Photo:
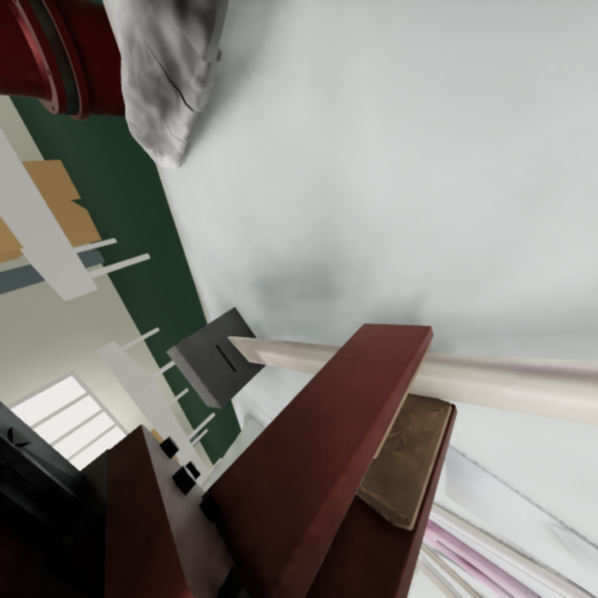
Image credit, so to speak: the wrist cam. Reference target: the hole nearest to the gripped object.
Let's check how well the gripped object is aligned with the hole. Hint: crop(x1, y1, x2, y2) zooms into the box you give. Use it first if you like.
crop(180, 240, 340, 400)
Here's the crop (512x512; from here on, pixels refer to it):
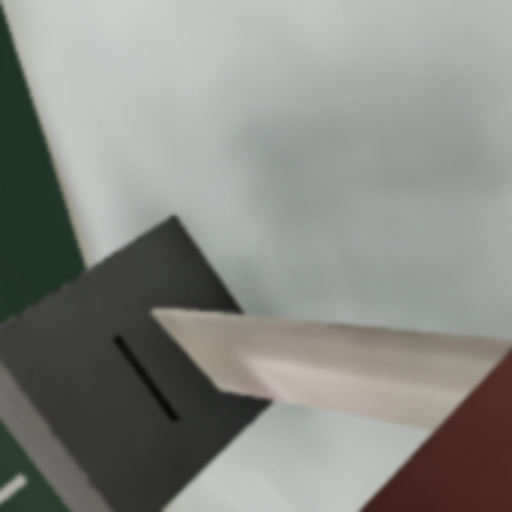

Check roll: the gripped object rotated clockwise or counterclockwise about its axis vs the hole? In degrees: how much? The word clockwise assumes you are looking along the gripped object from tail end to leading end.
counterclockwise, 10 degrees

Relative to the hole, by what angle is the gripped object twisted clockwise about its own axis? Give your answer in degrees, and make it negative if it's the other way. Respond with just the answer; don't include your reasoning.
-10

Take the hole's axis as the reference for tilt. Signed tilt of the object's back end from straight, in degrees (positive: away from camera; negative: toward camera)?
+4°

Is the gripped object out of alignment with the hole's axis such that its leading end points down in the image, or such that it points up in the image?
up

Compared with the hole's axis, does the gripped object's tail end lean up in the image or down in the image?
down

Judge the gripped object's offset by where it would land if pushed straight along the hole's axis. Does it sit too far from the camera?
Yes.

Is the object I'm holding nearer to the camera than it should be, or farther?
It's farther than it should be.

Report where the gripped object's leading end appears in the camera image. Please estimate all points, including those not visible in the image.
(186, 350)

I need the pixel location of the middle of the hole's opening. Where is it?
(147, 380)

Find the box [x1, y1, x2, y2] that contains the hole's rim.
[112, 334, 181, 425]

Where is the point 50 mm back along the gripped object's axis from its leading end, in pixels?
(334, 368)

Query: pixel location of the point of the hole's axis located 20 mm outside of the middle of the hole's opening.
(180, 370)

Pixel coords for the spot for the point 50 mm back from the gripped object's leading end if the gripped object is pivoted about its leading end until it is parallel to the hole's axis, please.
(304, 310)

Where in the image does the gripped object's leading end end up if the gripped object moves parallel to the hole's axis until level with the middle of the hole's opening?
(156, 360)
